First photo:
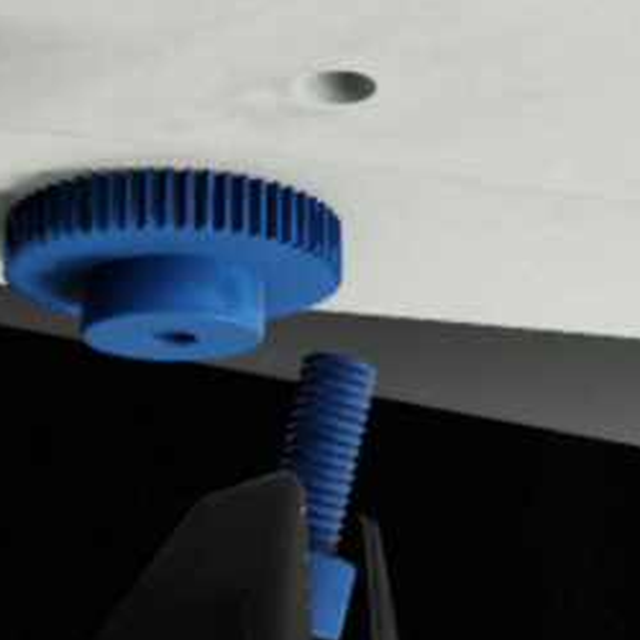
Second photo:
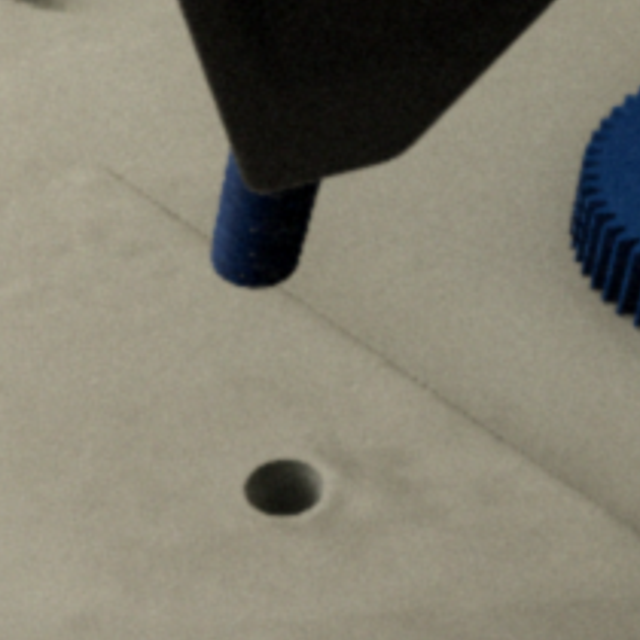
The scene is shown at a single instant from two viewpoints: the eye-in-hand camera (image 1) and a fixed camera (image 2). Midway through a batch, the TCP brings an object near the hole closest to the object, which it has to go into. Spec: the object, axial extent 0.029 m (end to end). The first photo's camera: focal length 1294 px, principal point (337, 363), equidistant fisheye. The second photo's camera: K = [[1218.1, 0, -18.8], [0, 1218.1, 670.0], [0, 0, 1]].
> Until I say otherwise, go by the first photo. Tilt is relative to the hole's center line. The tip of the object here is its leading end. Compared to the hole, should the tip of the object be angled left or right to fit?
Left.
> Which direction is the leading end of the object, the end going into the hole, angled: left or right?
right
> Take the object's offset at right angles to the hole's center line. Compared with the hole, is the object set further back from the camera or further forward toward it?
Further forward
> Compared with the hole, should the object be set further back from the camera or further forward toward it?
Further back
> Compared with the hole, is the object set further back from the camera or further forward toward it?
Further forward
